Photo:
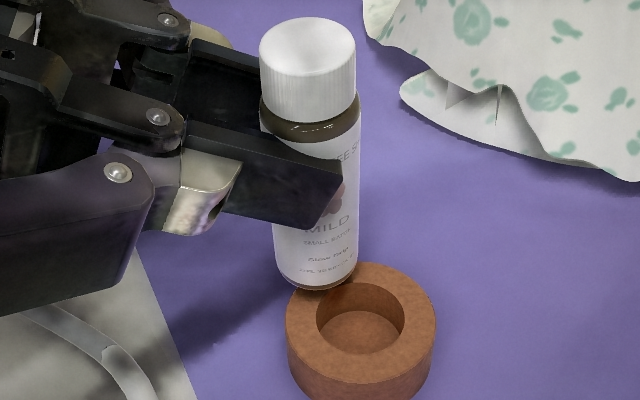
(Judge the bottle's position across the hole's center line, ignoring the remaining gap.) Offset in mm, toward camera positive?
-15 mm
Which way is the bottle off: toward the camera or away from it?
Away from the camera, 15 mm.
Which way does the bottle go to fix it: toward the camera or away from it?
Toward the camera, 15 mm.
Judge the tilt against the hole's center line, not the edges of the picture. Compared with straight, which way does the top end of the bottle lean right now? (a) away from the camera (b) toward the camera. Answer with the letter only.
b
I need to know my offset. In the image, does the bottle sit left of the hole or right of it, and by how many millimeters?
Left of it, 12 mm
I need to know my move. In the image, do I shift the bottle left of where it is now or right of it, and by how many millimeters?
Right of it, 12 mm
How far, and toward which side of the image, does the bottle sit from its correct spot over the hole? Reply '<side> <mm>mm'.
left 12mm
